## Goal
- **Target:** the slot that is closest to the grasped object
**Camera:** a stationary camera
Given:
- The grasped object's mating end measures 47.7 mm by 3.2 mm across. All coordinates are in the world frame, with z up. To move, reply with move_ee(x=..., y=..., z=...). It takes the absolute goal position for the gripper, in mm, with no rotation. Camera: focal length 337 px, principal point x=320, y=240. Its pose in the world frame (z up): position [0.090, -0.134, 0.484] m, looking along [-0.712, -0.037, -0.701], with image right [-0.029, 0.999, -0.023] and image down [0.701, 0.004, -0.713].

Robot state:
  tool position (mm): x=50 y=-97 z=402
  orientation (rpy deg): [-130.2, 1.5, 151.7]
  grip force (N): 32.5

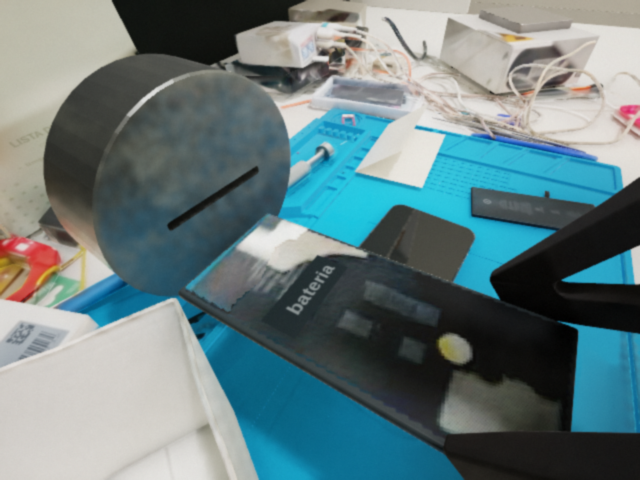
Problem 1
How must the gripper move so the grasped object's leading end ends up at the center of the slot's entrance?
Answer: move_ee(x=24, y=-106, z=407)
